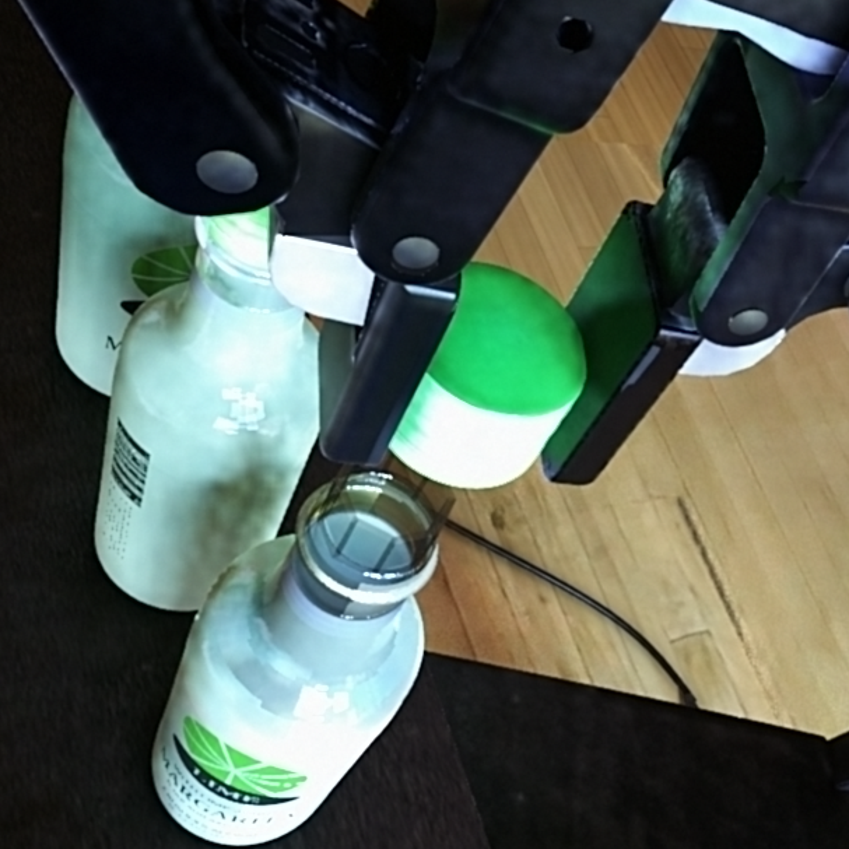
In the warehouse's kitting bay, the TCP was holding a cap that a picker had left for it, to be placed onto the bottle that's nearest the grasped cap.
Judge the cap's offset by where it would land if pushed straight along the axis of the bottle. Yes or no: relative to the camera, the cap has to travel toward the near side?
No

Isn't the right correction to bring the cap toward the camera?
No
